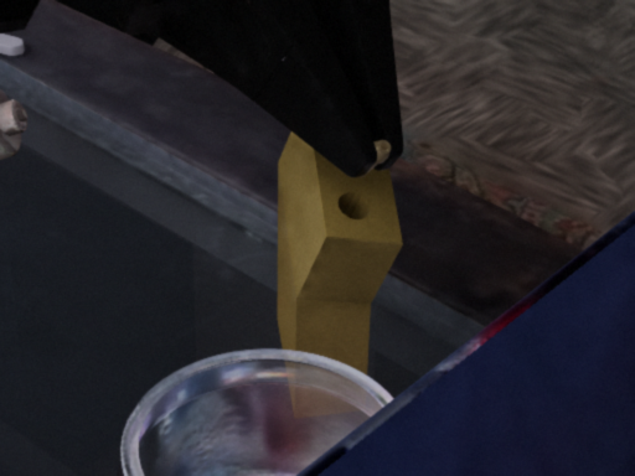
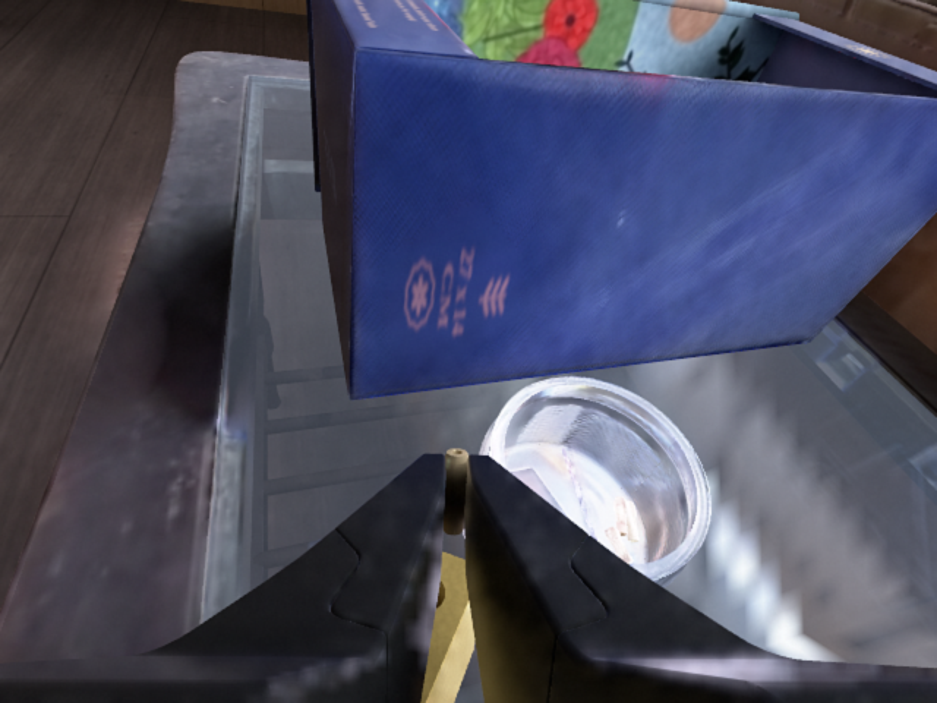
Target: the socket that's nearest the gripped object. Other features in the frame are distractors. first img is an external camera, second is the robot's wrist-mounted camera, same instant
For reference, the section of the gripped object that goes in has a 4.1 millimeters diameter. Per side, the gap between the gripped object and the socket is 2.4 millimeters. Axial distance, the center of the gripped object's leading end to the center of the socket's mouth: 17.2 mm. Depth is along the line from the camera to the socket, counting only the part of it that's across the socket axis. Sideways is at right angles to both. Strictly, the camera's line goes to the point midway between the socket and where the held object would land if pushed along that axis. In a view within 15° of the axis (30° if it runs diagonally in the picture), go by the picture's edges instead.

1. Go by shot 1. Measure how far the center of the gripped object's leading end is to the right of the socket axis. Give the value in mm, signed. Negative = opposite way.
-3.1
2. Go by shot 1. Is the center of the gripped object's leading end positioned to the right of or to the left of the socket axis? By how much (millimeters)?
3.1 mm left
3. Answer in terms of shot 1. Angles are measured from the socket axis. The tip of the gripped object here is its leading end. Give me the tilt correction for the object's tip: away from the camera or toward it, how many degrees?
Toward the camera, 10°
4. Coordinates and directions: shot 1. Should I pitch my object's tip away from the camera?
No.
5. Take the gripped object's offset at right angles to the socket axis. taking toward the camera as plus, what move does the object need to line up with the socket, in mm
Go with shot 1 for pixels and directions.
-4.1 mm
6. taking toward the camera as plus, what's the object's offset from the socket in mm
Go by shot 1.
+4.1 mm
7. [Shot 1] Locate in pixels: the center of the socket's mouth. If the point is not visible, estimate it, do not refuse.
(354, 206)
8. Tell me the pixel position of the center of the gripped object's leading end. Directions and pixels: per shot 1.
(358, 171)
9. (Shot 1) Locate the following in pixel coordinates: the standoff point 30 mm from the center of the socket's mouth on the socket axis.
(389, 134)
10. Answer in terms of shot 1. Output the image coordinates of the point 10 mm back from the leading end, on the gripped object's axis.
(374, 155)
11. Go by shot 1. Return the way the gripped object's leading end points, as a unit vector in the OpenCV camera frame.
[-0.40, 0.37, 0.84]
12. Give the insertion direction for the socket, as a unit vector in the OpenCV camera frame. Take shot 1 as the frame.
[-0.28, 0.59, 0.76]
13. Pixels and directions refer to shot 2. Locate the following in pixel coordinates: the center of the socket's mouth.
(423, 592)
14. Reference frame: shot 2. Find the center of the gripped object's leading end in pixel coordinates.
(453, 530)
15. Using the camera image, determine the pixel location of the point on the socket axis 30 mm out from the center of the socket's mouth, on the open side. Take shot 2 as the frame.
(428, 477)
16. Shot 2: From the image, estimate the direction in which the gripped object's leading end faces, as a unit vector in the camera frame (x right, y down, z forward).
[-0.05, 0.98, 0.18]
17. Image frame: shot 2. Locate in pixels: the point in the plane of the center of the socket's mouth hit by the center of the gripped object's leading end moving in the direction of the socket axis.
(448, 591)
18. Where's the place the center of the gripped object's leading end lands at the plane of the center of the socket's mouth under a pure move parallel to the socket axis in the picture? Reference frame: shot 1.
(339, 211)
